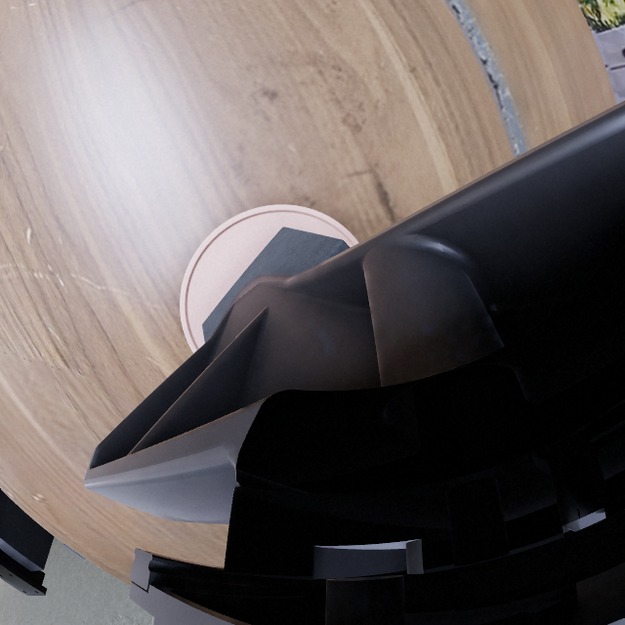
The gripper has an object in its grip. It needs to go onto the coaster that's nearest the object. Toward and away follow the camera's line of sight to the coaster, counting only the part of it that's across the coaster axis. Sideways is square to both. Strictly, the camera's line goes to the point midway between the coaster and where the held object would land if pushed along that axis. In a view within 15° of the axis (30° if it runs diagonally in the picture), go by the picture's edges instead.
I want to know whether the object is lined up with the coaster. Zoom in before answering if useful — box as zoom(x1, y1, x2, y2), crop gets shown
zoom(120, 120, 500, 500)
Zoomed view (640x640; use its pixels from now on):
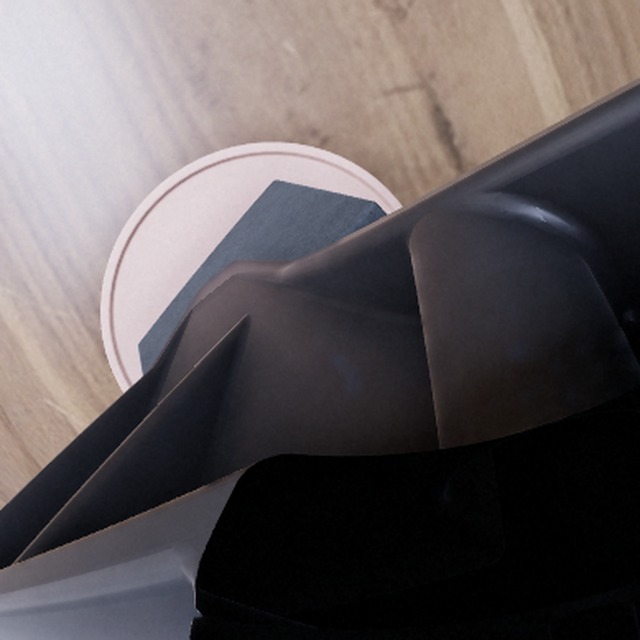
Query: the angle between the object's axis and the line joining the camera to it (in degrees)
26
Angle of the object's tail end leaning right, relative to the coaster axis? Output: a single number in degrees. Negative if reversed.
6
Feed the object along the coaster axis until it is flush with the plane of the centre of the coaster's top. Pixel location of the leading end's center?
(273, 314)
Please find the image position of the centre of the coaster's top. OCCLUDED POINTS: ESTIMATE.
(273, 317)
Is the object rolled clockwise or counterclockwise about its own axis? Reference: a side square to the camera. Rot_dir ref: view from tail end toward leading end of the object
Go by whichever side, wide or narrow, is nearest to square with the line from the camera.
counterclockwise
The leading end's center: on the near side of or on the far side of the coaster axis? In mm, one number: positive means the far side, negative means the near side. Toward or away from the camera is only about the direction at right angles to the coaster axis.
-0.8
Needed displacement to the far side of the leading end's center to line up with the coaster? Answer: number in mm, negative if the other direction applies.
0.8
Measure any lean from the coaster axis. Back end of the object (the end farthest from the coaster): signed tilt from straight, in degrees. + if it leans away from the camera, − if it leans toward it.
6°
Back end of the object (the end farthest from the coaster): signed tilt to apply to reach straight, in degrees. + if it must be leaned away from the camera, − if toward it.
-6°
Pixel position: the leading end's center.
(278, 321)
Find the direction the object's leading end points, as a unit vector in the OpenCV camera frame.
[-0.38, -0.32, 0.87]
